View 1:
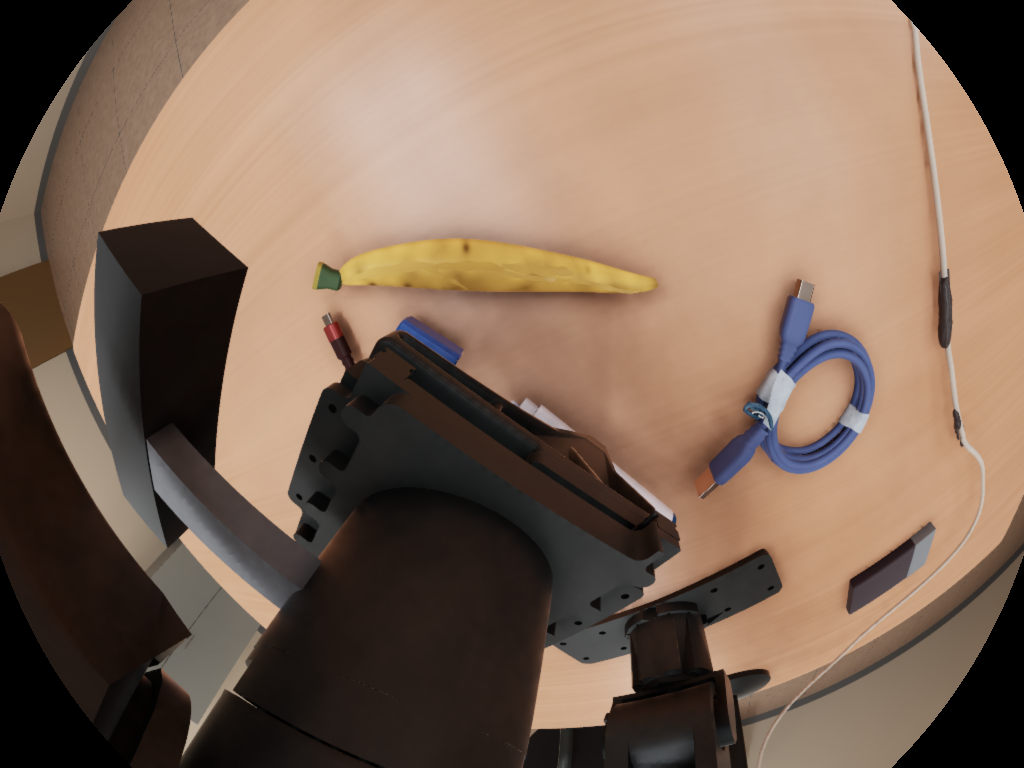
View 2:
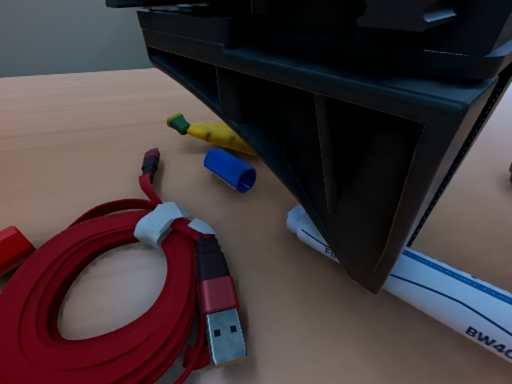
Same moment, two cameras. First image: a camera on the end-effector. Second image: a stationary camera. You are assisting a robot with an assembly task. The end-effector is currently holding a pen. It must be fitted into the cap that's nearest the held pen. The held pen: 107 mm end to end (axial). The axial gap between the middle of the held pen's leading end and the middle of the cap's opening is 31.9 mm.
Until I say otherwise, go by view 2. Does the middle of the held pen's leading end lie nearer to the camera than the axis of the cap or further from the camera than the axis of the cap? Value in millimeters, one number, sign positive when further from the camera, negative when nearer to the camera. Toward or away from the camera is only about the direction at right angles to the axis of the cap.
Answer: +1.3
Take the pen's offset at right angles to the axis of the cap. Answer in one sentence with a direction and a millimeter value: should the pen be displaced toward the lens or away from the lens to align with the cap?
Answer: It should be displaced 1.3 mm toward the lens.
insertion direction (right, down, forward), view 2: [-0.71, -0.47, 0.53]
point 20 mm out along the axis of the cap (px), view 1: (489, 388)
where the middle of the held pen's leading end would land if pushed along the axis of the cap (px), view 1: (454, 365)
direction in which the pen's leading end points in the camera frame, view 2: [-0.68, -0.34, 0.65]
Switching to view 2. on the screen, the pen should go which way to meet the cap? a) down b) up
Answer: b
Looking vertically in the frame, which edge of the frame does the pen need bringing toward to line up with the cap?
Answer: The top edge
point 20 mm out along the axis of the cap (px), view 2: (272, 197)
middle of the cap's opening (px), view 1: (454, 365)
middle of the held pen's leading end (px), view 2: (287, 213)
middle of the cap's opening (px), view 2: (246, 180)
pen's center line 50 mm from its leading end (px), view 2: (385, 264)
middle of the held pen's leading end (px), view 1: (509, 401)
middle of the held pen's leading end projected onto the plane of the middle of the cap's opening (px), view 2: (245, 185)
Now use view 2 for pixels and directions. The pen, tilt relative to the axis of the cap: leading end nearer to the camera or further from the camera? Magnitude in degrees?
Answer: further, 9°
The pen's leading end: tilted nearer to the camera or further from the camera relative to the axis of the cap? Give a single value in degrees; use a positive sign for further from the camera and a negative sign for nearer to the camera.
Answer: +9
